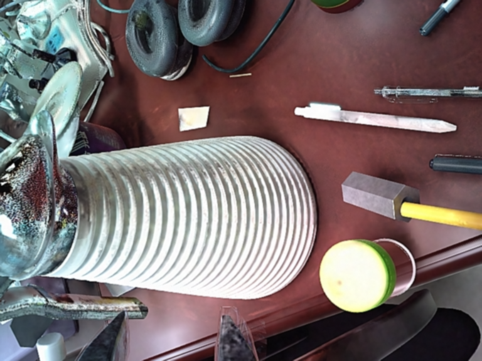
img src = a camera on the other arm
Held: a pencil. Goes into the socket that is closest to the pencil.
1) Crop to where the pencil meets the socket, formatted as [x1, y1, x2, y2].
[370, 170, 470, 270]
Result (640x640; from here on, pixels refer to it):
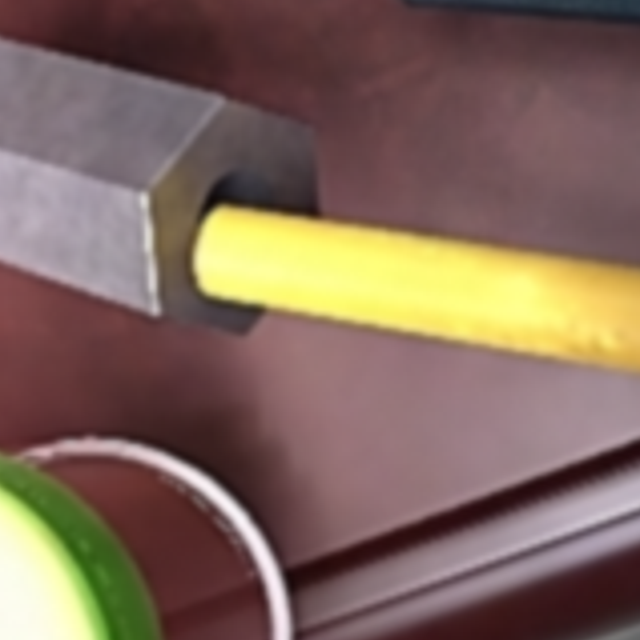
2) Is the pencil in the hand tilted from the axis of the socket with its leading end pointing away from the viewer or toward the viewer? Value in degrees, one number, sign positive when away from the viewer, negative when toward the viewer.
-12
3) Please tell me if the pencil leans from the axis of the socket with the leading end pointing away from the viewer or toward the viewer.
toward
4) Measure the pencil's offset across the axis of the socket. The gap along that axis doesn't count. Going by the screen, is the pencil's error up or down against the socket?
The error is down on the screen.
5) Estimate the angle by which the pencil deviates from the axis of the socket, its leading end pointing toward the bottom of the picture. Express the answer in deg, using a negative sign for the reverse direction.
8
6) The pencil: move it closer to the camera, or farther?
Farther
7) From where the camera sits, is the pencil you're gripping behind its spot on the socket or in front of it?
In front
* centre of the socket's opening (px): (236, 219)
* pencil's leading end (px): (219, 251)
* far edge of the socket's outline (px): (271, 230)
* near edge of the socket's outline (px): (201, 207)
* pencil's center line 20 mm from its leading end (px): (409, 282)
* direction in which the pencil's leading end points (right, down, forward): [-0.64, -0.10, 0.76]
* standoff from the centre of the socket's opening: 2.9 mm
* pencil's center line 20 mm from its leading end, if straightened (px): (379, 302)
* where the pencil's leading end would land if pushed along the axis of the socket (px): (198, 244)
